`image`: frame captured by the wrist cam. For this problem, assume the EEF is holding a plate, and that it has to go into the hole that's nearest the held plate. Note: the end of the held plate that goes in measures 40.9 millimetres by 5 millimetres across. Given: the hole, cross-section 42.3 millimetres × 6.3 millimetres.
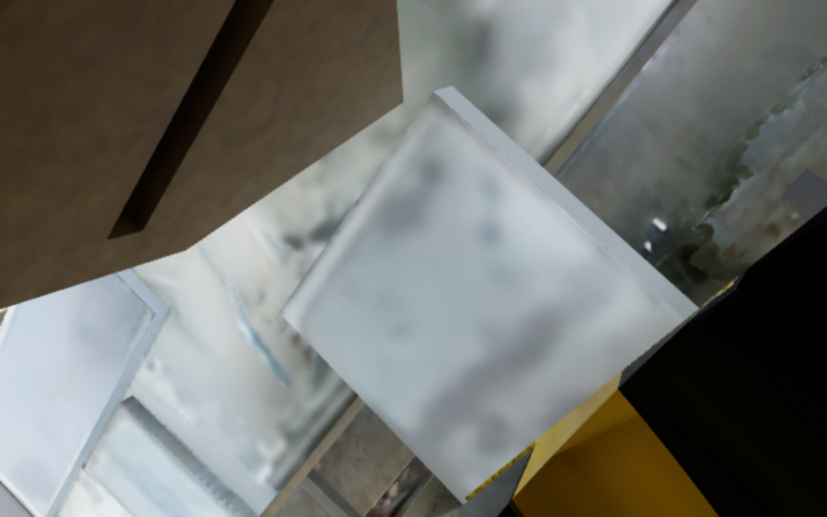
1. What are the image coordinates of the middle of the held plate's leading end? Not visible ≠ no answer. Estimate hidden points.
(352, 209)

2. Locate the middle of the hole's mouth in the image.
(194, 111)

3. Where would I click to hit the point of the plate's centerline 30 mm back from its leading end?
(526, 379)

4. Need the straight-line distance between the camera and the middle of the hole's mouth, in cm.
8.5 cm

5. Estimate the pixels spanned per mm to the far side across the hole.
4.4

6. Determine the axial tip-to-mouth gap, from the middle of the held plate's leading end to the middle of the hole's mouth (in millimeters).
20.8 mm

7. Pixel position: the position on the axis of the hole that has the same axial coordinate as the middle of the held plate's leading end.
(314, 228)

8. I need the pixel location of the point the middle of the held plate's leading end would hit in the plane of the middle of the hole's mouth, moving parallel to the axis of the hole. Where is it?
(240, 102)

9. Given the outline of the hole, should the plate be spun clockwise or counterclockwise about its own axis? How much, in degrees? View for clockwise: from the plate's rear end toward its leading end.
clockwise, 10°

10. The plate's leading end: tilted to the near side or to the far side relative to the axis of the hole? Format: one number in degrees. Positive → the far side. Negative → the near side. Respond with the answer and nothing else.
1

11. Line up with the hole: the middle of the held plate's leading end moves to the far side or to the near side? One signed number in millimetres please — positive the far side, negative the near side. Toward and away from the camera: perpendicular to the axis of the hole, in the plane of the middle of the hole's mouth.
-6.8
